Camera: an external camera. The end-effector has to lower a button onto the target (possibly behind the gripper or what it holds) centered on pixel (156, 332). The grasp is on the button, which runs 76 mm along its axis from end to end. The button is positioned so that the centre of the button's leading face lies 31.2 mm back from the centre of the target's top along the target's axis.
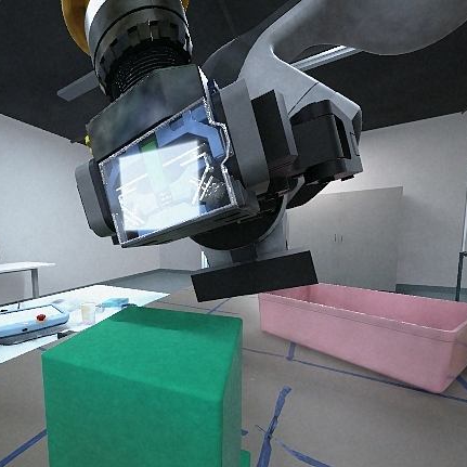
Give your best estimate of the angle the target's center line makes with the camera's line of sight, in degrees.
68°
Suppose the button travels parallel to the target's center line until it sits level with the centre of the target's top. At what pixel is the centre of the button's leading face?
[191, 336]
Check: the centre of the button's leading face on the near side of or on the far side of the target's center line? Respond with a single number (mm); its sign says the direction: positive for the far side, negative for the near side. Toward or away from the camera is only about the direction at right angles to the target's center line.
-3.0
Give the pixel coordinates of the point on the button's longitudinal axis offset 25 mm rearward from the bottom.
[168, 148]
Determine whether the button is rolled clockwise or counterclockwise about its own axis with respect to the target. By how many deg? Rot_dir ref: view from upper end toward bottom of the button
clockwise, 7°
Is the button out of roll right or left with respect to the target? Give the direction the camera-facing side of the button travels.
left
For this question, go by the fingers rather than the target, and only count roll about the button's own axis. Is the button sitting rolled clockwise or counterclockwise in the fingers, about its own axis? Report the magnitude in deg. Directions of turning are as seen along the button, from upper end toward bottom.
clockwise, 7°
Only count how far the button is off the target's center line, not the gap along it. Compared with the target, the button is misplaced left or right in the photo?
Right
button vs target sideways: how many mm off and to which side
10.7 mm, right
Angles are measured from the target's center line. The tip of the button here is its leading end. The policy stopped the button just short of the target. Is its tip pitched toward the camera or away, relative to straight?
Its tip is pitched toward the camera.
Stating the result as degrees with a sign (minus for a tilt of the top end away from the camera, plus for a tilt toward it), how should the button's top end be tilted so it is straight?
+6°
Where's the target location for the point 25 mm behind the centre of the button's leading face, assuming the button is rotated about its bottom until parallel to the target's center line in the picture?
[190, 140]
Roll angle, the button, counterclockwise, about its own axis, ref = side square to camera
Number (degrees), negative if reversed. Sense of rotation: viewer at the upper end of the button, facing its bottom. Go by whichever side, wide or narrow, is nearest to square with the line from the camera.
-22
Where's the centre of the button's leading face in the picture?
[190, 231]
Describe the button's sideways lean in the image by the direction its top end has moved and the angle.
Left, 14°
